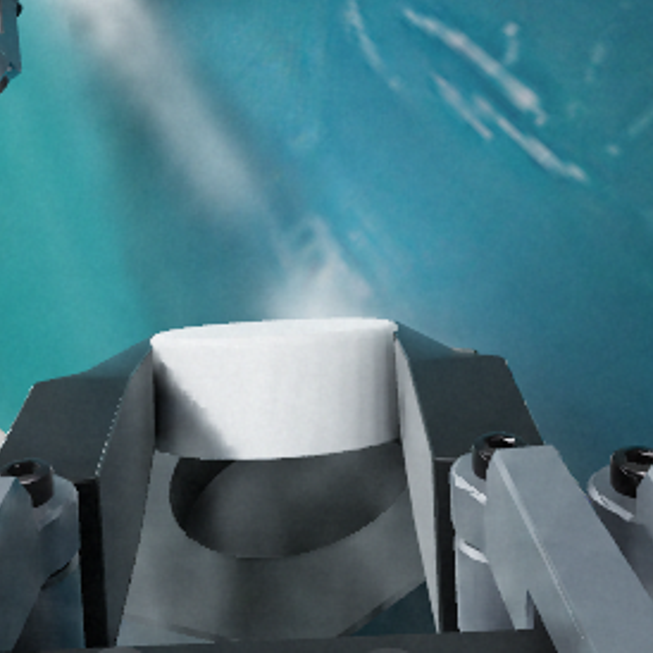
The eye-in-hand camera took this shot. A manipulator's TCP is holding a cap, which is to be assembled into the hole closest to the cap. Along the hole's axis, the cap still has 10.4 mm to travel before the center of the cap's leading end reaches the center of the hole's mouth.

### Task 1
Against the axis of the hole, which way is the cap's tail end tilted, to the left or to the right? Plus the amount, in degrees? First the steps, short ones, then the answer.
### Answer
Leading end at [279, 436]
10 mm back along its center line: [276, 364]
If it were straight, that would be at [264, 377]
The difference has a component of 14.8 px to the right
At about 6.96 px/mm, that's 14.8 / 6.96 = 2.1 mm
Its tail end leans asin(2.1 / 10) = 12° that way, so its leading end points to the left
Final answer: 12° right

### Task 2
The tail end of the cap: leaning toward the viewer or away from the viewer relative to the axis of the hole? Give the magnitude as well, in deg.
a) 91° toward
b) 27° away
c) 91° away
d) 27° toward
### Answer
b

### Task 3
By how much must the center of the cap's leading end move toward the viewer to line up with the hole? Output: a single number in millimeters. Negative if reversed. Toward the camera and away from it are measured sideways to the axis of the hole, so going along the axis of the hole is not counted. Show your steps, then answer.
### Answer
Leading end at [279, 436], hole at [293, 462]
Gap along the axis ≈ 10.4 mm
Pushed straight in, it lands at [294, 497]
Its miss has a component of 33.9 px toward the viewer
Scale that way ≈ 4.34 px/mm
Offset = 33.9 / 4.34 = 7.8 mm
Final answer: -7.8
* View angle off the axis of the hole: 54°
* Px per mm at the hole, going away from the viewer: 4.2
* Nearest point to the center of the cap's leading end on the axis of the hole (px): [278, 404]
